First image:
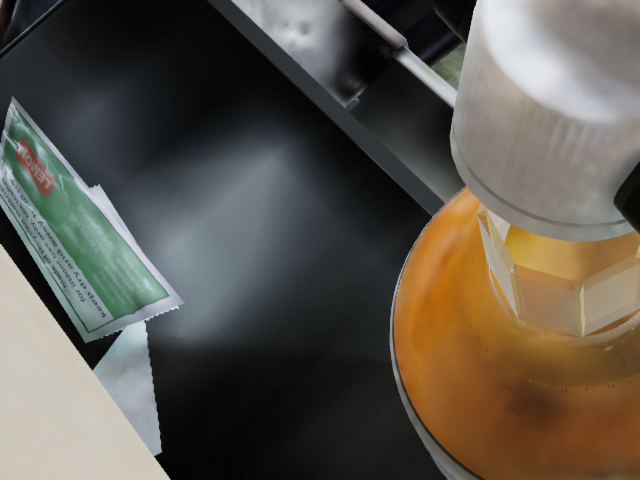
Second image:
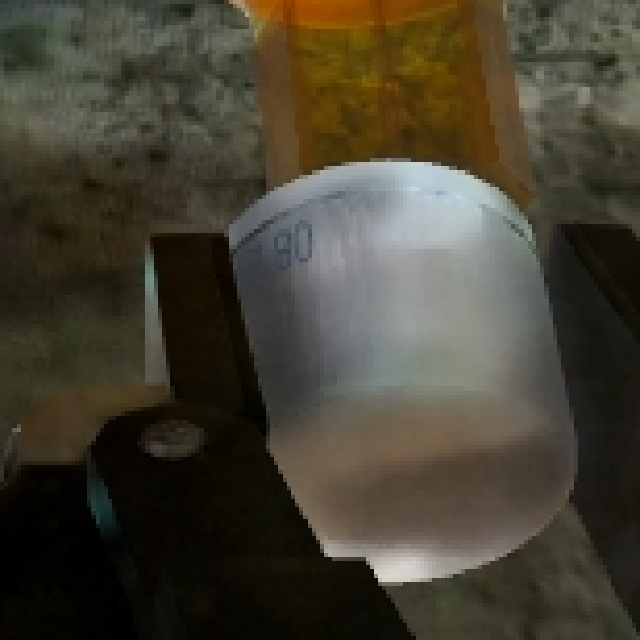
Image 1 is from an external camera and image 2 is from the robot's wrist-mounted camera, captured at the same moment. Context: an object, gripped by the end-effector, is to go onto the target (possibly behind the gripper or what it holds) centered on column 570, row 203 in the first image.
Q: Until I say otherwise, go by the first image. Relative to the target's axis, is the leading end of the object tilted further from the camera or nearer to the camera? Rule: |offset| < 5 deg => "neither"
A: nearer
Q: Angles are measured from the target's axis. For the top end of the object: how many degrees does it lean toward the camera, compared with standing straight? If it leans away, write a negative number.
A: -14.4°
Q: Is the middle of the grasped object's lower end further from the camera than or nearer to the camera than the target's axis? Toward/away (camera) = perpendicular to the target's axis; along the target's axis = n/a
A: further
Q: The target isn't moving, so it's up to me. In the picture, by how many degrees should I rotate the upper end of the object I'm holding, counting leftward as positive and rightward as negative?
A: 12.5°
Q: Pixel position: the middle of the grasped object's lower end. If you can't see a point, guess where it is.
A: (563, 148)
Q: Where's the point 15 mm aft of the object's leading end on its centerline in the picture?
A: (587, 76)
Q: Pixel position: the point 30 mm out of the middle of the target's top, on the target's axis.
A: (567, 112)
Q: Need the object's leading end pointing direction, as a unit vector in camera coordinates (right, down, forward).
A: [-0.06, 0.56, 0.83]
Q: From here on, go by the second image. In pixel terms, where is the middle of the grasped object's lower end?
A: (371, 273)
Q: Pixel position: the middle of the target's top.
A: (402, 212)
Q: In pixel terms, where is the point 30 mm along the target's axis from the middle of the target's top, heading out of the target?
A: (450, 519)
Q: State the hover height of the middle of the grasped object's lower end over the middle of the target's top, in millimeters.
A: 7.4
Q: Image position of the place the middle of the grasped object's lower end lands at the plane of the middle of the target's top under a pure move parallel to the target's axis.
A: (361, 203)
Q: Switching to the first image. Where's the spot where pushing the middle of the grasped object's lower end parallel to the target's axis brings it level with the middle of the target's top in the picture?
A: (564, 169)
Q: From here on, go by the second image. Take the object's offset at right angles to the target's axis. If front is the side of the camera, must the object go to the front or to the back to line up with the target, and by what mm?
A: To the back, 3.5 mm.
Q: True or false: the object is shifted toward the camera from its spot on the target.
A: True
